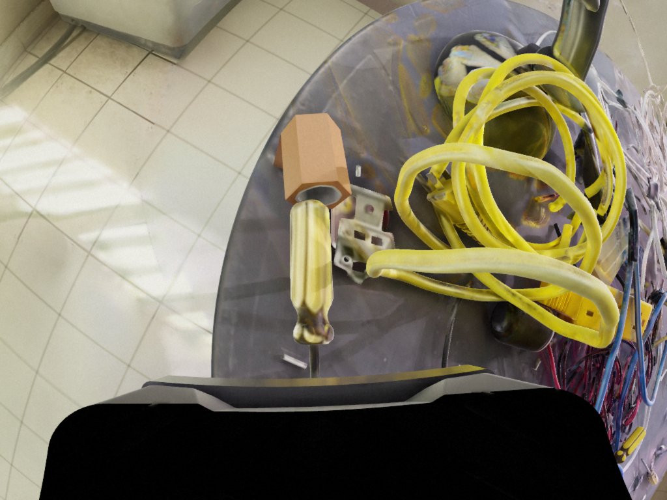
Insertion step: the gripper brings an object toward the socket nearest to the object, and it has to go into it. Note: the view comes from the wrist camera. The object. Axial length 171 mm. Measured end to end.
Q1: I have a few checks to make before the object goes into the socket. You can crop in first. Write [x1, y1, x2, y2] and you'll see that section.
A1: [200, 170, 380, 350]
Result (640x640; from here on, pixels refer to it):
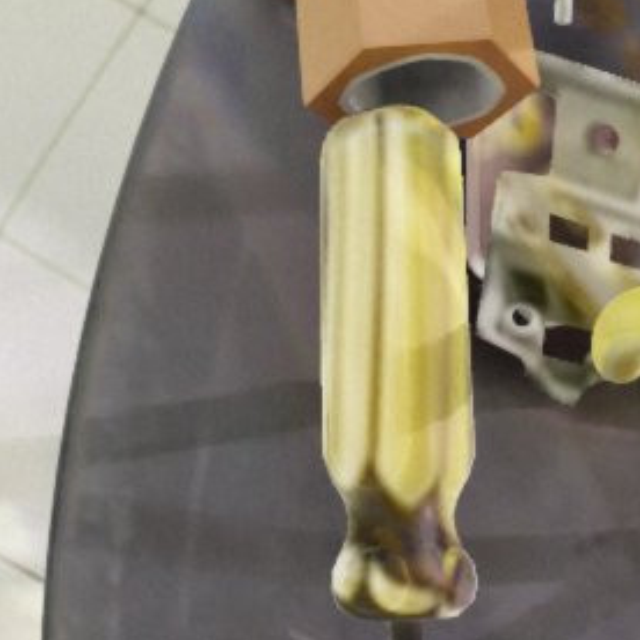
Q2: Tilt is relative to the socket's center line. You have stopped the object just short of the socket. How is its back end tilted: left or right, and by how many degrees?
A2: Left, 4°
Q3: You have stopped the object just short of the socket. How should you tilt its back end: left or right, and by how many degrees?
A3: Right, 4°
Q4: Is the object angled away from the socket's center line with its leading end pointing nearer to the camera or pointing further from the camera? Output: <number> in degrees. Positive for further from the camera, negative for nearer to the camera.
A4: -1
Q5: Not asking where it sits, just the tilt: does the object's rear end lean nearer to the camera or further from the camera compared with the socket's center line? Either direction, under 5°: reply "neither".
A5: neither
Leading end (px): (389, 118)
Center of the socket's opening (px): (423, 96)
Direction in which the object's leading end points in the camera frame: [-0.05, -0.95, 0.32]
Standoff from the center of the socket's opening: 3.0 mm
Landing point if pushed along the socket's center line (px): (387, 99)
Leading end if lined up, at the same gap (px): (425, 115)
